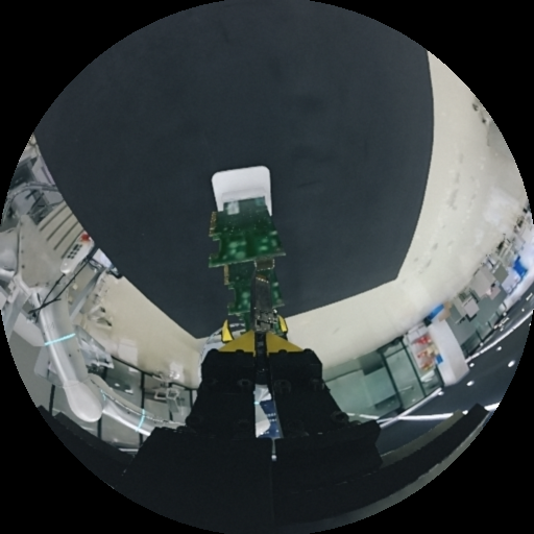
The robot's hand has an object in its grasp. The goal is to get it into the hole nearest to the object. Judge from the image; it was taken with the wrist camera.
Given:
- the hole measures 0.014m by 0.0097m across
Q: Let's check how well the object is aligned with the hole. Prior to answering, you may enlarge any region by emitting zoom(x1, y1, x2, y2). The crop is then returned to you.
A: zoom(210, 230, 320, 340)
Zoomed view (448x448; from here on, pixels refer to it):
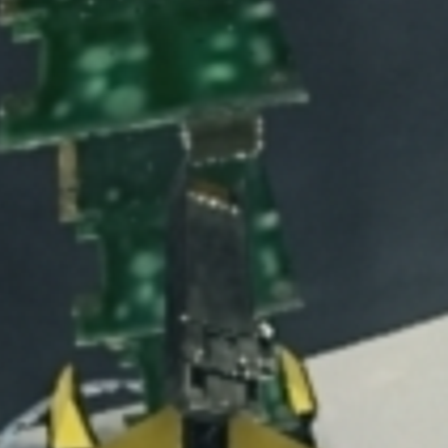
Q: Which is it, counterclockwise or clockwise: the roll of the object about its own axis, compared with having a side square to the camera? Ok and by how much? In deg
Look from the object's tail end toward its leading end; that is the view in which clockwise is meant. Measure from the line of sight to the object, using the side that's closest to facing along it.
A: clockwise, 26°
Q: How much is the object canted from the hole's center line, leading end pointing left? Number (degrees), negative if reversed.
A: -7
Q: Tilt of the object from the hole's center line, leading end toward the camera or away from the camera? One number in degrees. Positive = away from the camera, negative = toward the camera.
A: 6
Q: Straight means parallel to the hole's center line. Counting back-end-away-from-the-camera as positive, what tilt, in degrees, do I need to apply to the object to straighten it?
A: 6 degrees
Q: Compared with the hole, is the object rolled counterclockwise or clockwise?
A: clockwise
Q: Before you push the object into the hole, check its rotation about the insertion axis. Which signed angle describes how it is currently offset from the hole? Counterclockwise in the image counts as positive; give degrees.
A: -30°
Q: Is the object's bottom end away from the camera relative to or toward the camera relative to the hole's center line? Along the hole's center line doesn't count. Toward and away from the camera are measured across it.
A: away
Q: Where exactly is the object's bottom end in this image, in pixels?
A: (206, 180)
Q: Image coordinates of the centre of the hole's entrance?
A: (224, 140)
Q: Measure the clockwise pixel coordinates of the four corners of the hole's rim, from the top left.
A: (187, 128), (257, 116), (259, 151), (192, 163)
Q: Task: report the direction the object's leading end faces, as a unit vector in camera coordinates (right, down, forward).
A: [-0.04, -0.64, 0.77]
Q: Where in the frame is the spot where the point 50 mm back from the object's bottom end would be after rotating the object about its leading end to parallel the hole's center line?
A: (252, 404)
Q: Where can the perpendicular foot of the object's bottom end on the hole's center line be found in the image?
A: (227, 157)
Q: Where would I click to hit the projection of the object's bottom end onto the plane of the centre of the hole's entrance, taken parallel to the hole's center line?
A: (203, 163)
